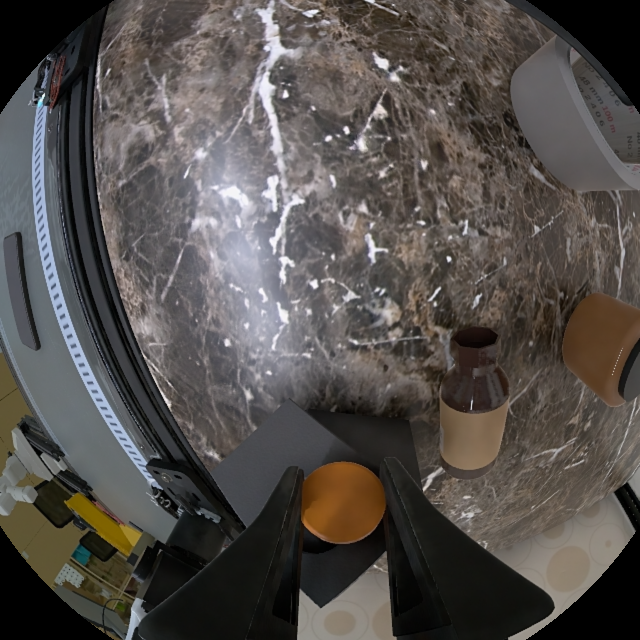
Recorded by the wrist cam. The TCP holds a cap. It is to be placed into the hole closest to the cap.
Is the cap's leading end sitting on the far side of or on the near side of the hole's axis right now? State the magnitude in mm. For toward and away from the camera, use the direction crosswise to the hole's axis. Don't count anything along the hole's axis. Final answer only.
near side, 13.1 mm
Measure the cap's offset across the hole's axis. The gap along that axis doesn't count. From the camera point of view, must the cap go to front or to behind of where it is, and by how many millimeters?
To behind, 13.1 mm
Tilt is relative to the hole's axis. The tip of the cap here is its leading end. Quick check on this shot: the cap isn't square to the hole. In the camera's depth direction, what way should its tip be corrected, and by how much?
Toward the camera, 9°
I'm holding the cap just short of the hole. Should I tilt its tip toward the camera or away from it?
Toward the camera.
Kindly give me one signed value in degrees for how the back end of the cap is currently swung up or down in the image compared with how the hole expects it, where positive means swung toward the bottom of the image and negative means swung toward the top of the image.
-8°
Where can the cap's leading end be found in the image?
[342, 506]
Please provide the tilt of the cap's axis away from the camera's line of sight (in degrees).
12 deg
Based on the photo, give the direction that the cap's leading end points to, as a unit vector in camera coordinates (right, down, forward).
[0.11, 0.79, 0.61]
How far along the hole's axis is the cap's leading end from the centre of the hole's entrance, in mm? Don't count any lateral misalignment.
3.6 mm
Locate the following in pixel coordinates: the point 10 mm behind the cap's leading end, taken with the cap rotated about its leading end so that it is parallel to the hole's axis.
[336, 503]
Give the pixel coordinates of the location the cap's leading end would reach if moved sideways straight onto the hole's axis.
[307, 514]
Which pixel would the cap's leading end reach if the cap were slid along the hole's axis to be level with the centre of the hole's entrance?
[344, 507]
